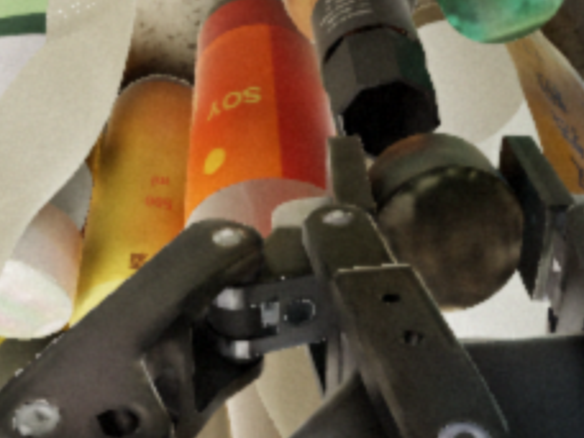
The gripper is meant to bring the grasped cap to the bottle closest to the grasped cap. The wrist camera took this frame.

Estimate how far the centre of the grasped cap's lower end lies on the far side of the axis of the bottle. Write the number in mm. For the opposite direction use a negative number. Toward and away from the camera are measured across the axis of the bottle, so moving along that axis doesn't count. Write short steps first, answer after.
Leading end at (429, 201), bottle at (387, 119)
Gap along the axis ≈ 25.1 mm
Pushed straight on, it lands at (409, 131)
Its miss has a component of 16.5 px away from the camera
Scale that way ≈ 2.89 px/mm
Offset = 16.5 / 2.89 = 5.7 mm
So: +5.7

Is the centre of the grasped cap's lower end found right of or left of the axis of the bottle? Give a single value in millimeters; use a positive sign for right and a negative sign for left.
+4.7

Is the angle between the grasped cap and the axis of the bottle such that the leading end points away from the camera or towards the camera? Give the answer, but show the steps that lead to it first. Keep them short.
If it were straight, the grasped cap would be seen about 48° from end-on
It's seen about 24° from end-on
Its rear end leans 48 - 24 = 24° towards the camera, so its leading end points away from the camera
So: Away

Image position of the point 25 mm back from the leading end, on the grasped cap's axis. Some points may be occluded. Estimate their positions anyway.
(449, 245)

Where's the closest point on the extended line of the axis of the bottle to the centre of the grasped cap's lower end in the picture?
(405, 190)

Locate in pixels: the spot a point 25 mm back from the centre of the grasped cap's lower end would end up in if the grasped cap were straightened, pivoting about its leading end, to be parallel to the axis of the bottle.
(452, 285)

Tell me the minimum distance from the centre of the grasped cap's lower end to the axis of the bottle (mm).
7.4 mm
